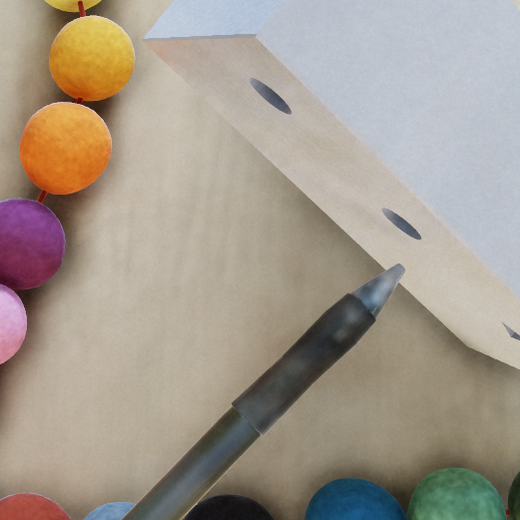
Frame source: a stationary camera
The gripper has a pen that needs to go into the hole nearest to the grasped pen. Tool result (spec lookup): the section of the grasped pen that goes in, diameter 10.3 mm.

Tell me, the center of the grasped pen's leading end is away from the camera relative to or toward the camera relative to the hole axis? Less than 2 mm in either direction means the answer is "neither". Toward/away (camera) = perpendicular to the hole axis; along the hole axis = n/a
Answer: Away
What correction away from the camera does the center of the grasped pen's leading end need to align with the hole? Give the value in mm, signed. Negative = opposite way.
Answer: -8
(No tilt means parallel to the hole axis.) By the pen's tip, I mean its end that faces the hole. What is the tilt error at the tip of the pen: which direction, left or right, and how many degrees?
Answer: Right, 6°
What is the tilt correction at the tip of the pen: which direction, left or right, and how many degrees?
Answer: Left, 6°
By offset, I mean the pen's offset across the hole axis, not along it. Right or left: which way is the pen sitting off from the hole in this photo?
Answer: right
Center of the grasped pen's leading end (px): (402, 266)
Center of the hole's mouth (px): (401, 224)
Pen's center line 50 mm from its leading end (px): (248, 421)
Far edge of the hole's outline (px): (398, 228)
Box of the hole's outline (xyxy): [381, 207, 421, 239]
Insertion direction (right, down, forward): [0.62, -0.78, 0.05]
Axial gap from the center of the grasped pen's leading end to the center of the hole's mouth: 6 mm
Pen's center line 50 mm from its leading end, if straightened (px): (266, 437)
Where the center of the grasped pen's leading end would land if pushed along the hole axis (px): (418, 246)
